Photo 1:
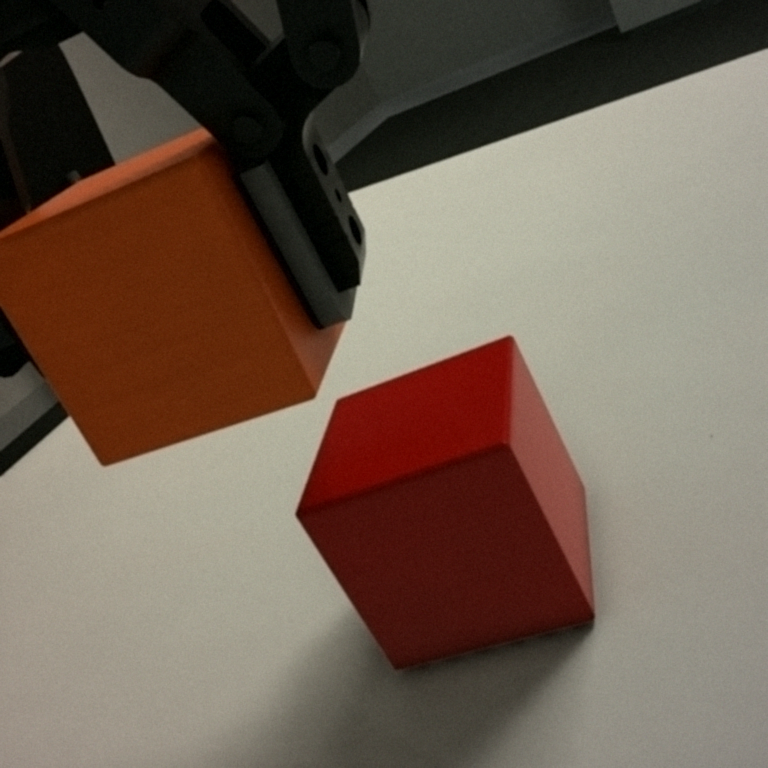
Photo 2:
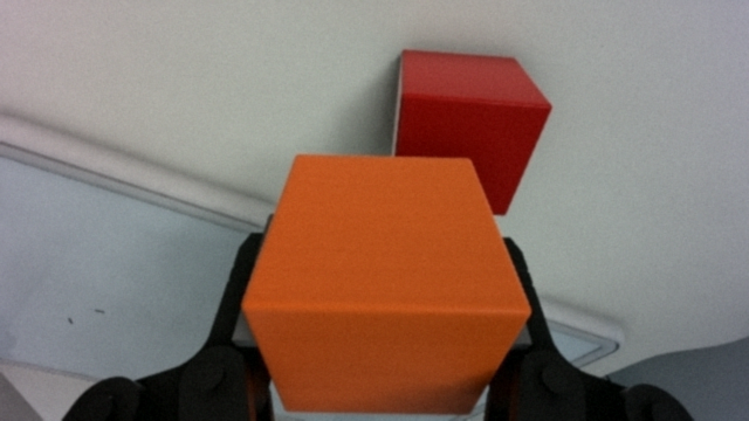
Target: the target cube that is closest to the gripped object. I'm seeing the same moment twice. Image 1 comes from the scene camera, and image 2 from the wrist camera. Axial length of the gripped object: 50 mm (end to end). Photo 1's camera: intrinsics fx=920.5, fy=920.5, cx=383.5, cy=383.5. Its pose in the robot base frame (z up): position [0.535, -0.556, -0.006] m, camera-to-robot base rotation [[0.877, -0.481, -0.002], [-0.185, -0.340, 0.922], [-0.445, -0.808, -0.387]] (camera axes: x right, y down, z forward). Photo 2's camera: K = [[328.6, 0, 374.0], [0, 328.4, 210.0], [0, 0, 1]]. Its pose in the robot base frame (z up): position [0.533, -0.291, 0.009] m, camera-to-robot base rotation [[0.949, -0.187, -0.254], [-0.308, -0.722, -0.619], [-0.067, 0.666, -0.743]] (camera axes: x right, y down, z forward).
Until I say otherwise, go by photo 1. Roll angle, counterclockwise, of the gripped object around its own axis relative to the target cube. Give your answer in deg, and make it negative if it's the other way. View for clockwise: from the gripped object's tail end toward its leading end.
1.6
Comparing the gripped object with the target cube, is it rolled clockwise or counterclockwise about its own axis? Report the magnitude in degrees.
counterclockwise, 1.6°
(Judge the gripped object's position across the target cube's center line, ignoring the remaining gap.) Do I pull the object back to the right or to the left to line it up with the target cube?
right
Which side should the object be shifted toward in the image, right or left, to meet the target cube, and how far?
Right, 28.9 mm
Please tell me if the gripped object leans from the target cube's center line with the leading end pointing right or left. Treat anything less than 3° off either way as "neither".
left
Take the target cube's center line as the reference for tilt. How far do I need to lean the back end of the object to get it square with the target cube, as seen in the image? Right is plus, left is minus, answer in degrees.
-3.7°
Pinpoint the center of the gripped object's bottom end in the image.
(238, 380)
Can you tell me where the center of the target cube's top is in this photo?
(409, 417)
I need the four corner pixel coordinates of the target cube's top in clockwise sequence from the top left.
(335, 398), (512, 332), (507, 442), (291, 514)
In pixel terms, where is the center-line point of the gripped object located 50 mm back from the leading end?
(126, 171)
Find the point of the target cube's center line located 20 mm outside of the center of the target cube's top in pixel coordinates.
(369, 345)
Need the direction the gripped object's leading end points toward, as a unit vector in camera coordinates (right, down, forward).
[0.39, 0.84, 0.38]
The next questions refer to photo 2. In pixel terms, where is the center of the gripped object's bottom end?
(380, 219)
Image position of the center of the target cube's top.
(460, 163)
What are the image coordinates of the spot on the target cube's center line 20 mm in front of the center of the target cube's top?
(468, 197)
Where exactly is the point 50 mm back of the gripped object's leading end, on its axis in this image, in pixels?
(381, 374)
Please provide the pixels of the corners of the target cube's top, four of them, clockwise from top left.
(401, 94), (554, 106), (506, 217), (389, 207)
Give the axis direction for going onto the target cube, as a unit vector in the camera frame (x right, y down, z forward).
[0.07, -0.67, 0.74]
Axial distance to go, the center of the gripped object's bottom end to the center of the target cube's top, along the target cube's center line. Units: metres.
0.0265 m
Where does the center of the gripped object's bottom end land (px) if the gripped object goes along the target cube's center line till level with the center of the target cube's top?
(383, 173)
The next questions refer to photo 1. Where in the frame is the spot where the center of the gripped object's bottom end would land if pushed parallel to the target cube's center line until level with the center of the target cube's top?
(296, 472)
